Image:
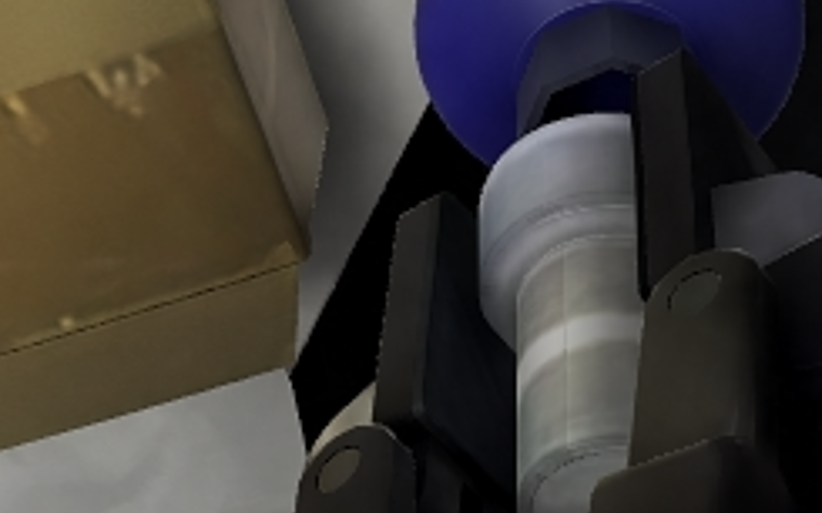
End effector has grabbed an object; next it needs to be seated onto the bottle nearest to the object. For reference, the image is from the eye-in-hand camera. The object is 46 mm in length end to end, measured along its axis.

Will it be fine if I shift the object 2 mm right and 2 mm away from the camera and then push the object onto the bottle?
No. That move goes the wrong way. Move the object 2 mm right and 2 mm towards the camera. Then guide it straight on.
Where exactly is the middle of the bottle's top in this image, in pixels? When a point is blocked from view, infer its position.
[615, 141]
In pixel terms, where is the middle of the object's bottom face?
[605, 212]
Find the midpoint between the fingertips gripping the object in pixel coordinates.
[593, 196]
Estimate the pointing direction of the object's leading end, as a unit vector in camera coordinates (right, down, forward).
[0.01, -0.61, 0.79]
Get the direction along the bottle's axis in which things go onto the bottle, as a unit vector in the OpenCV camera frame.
[0.01, -0.59, 0.80]
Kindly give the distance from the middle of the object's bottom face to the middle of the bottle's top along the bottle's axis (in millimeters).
11 mm
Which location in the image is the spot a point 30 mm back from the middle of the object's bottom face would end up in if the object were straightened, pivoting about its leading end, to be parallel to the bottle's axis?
[614, 393]
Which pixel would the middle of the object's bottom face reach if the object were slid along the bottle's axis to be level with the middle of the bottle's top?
[602, 156]
